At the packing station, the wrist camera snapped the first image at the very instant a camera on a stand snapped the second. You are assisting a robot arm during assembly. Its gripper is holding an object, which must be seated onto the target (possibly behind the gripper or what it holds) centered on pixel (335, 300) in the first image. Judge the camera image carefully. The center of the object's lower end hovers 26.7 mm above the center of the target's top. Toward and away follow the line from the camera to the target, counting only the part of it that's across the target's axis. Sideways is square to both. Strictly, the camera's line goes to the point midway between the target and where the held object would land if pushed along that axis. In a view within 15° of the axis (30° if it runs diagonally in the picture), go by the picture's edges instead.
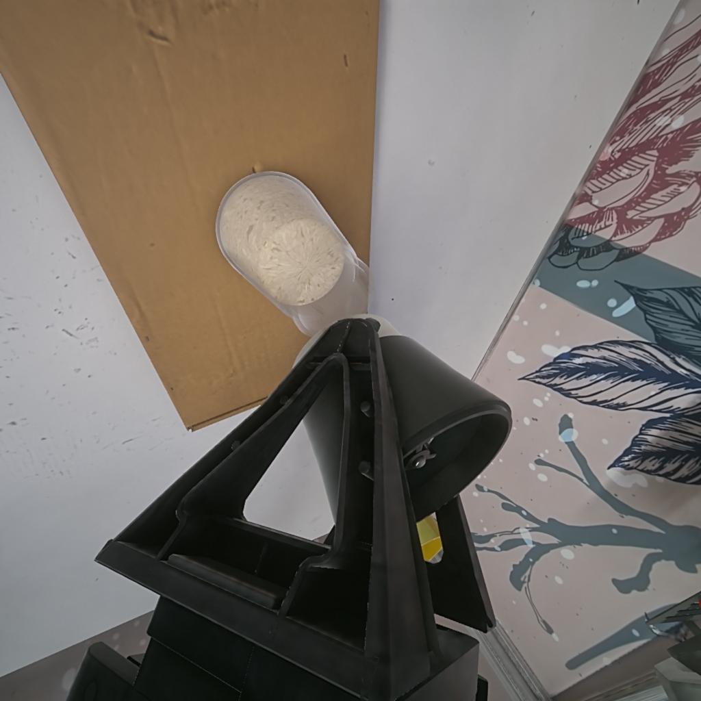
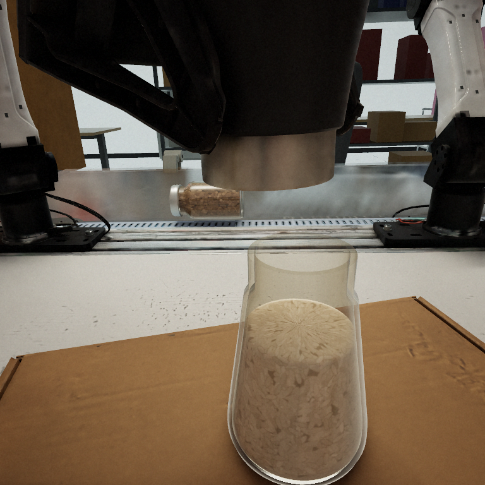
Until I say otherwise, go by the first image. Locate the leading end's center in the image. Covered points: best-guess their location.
[345, 363]
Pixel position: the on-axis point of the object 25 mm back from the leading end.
[379, 408]
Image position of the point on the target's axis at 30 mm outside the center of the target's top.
[371, 340]
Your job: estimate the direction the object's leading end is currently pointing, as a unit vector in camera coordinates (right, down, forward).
[-0.48, -0.61, 0.64]
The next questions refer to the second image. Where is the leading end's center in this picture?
[267, 175]
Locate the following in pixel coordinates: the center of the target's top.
[301, 250]
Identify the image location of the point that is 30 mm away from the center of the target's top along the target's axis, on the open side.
[304, 169]
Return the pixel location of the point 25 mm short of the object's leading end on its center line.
[265, 101]
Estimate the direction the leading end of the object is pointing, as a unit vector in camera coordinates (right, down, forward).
[0.04, 0.93, 0.37]
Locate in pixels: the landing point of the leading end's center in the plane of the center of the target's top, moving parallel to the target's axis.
[267, 244]
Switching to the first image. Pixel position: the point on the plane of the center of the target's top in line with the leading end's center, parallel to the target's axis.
[317, 326]
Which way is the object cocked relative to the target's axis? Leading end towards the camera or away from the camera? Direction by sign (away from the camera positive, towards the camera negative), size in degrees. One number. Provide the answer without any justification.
-1
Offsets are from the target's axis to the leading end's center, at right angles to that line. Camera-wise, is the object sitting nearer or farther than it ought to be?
farther
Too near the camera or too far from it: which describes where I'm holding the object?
Too far from it.
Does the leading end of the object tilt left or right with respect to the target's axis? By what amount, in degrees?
1 deg right
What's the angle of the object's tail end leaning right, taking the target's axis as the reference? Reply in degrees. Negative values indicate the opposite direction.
-1
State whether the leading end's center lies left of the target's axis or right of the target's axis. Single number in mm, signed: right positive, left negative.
-13.3
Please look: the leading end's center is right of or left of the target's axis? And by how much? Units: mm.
13.3 mm left
